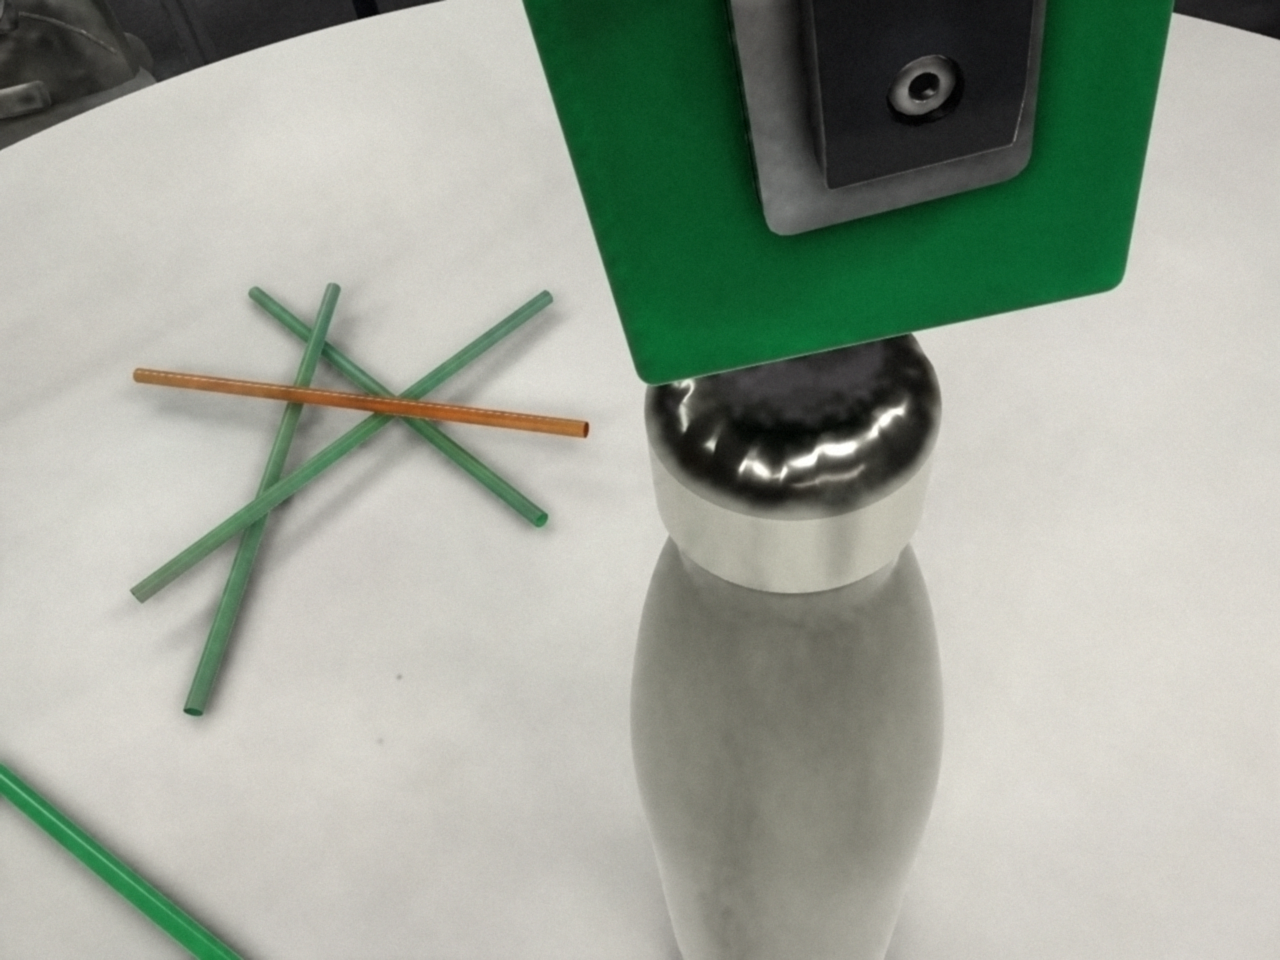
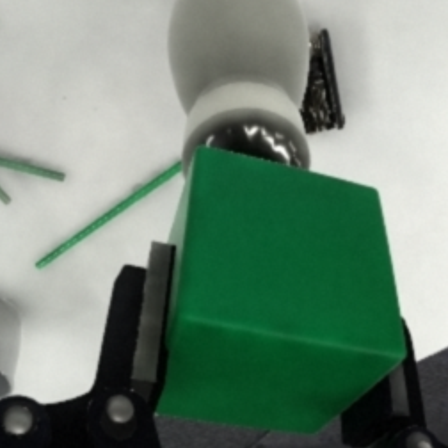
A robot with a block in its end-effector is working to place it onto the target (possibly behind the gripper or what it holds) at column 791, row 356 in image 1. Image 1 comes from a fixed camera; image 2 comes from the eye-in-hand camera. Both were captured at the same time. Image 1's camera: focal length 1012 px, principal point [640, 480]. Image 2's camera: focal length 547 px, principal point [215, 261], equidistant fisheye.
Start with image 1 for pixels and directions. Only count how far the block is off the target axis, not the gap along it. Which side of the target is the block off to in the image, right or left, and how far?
Right, 4.3 mm

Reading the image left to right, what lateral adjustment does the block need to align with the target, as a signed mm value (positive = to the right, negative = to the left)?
-4.3 mm

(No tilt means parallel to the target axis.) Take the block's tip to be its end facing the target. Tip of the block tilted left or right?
Right

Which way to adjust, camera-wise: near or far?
Far.
